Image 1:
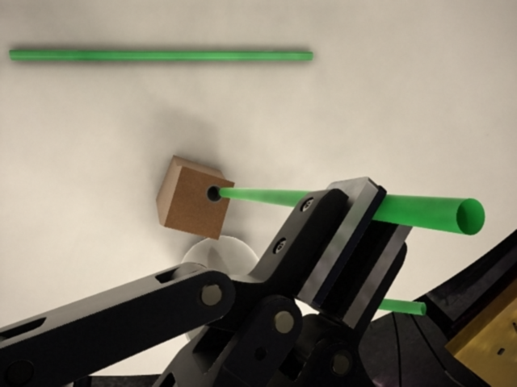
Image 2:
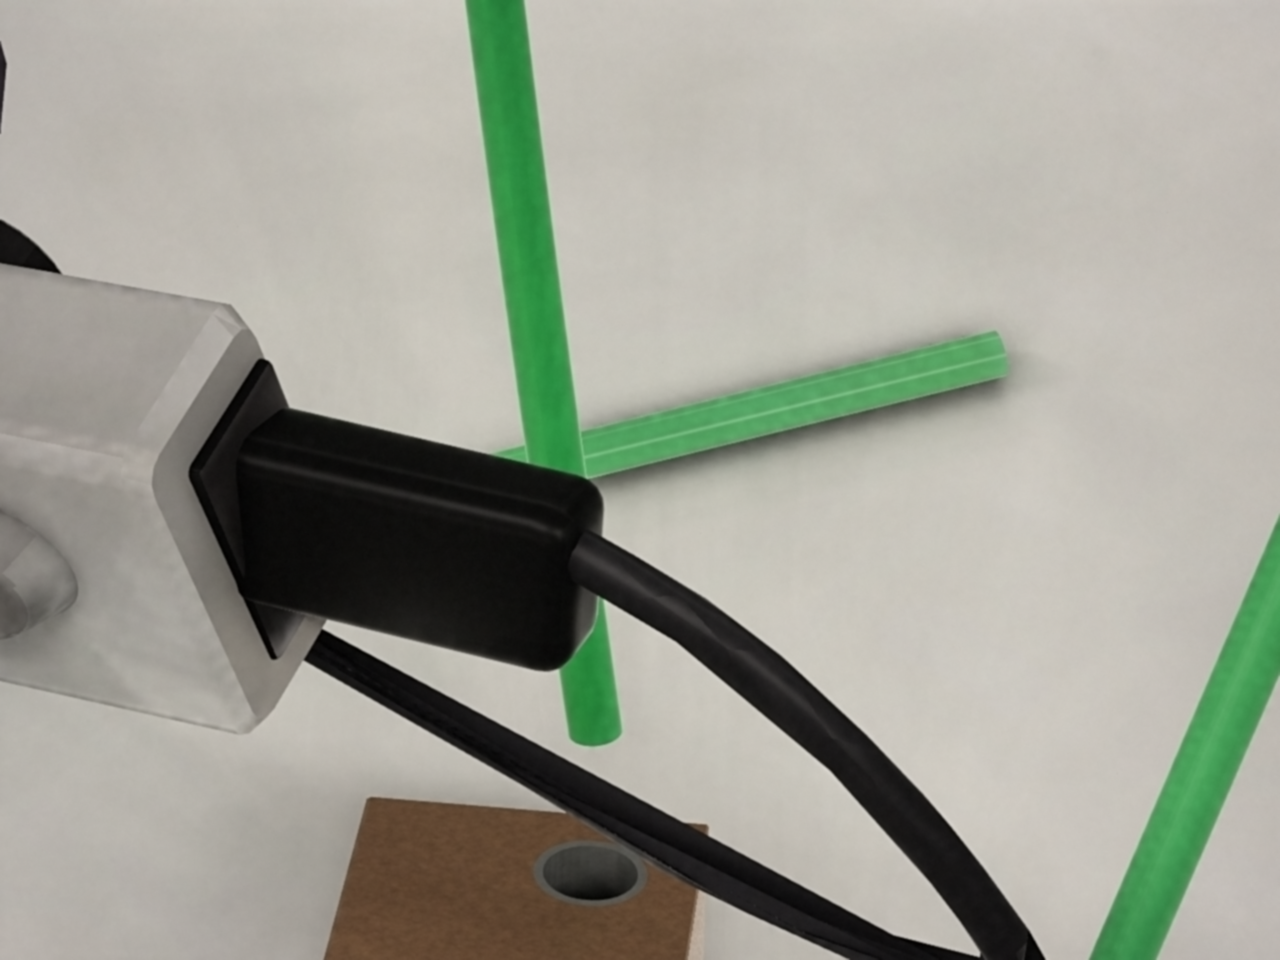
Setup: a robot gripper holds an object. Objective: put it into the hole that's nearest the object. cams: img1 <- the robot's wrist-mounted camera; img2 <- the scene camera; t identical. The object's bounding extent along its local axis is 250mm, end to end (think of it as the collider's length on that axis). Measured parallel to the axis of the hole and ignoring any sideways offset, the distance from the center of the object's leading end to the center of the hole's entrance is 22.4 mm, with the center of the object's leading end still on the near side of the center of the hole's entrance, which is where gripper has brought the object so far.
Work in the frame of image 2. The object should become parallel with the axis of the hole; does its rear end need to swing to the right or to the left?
Right
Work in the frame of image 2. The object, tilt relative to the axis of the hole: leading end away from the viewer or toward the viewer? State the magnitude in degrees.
0 degrees
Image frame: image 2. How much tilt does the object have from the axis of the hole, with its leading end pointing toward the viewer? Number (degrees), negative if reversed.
0
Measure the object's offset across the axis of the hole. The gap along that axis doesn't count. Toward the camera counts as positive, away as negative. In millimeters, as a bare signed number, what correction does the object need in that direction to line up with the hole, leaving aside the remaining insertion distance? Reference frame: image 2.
2.3
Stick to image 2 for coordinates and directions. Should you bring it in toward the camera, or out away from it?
In toward the camera
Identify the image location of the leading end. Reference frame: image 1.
[223, 192]
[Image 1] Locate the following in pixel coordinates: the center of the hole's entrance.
[214, 193]
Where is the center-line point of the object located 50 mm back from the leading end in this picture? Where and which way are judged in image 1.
[238, 193]
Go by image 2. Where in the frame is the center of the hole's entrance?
[590, 872]
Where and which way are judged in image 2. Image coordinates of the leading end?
[595, 731]
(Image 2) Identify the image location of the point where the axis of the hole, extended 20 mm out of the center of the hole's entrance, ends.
[594, 754]
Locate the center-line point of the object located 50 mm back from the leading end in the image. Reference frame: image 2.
[556, 419]
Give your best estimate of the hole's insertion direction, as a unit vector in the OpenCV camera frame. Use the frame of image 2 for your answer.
[-0.03, 0.86, 0.50]
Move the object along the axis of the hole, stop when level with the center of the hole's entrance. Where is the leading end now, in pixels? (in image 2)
[591, 863]
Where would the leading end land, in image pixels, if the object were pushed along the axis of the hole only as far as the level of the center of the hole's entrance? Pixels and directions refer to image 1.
[215, 191]
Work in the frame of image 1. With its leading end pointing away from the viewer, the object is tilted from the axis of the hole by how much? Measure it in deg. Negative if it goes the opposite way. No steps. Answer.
7
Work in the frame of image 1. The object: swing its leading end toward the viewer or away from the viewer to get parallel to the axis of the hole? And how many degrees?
Toward, 7 degrees
